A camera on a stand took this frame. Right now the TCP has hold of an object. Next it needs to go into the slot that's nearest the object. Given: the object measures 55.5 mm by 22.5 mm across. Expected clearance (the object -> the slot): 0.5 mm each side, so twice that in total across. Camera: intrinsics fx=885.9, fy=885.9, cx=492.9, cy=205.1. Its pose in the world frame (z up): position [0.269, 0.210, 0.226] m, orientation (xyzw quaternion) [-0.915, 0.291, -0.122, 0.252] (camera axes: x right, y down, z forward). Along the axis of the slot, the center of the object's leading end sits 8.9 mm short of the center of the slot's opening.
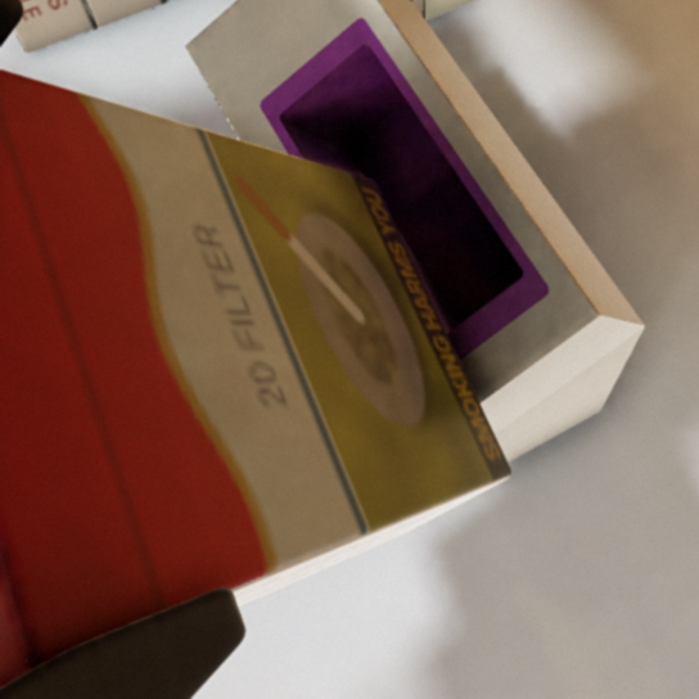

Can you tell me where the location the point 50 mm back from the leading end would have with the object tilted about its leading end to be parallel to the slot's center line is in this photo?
x=202, y=342
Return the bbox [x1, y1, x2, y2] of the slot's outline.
[277, 41, 525, 352]
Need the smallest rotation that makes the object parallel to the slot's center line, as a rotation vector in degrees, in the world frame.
[1, 4, 1]
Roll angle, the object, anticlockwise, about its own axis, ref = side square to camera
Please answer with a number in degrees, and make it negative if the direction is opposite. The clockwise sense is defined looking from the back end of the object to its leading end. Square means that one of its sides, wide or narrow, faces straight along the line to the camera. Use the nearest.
26
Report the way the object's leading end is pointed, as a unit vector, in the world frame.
[0.59, 0.04, -0.81]
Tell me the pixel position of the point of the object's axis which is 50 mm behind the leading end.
x=178, y=359
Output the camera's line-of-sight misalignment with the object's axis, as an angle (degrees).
30°
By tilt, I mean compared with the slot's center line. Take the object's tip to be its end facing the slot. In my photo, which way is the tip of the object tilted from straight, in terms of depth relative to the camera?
Toward the camera
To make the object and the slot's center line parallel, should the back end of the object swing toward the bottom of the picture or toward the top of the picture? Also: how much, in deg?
Up, 3°
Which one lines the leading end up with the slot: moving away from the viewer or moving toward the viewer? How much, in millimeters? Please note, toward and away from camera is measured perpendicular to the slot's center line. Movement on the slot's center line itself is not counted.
Away, 11 mm
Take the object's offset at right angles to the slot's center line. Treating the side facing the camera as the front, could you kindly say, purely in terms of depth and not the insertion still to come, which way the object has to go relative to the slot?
Toward the back
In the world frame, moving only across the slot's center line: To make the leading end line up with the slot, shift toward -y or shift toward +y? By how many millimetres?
+y, 25 mm
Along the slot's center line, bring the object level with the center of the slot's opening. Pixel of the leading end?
x=410, y=350
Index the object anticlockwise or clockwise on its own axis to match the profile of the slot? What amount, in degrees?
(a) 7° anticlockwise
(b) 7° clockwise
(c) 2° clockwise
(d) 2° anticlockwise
a
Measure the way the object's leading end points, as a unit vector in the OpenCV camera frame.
[0.39, 0.13, 0.91]
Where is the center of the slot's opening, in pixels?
x=393, y=190
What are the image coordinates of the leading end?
x=389, y=349
